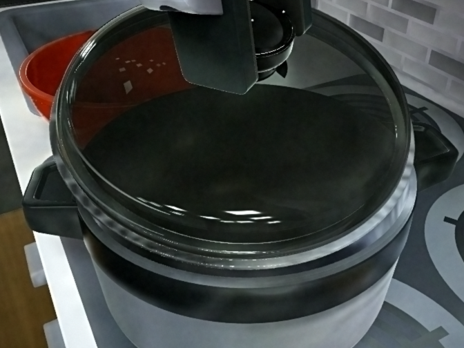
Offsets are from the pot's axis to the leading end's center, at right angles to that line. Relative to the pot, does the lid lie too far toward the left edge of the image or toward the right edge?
It lies too far toward the left edge.
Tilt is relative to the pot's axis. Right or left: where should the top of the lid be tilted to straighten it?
left
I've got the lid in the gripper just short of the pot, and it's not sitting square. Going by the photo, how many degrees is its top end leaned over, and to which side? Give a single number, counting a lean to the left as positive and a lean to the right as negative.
-4.6°
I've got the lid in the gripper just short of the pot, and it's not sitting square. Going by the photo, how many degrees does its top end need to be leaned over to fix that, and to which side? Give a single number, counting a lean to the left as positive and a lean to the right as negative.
4.6°
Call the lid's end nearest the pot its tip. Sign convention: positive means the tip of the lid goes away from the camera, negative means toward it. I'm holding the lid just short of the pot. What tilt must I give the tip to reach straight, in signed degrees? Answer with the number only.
-15.3
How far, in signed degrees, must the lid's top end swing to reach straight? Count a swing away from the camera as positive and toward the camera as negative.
+15.3°
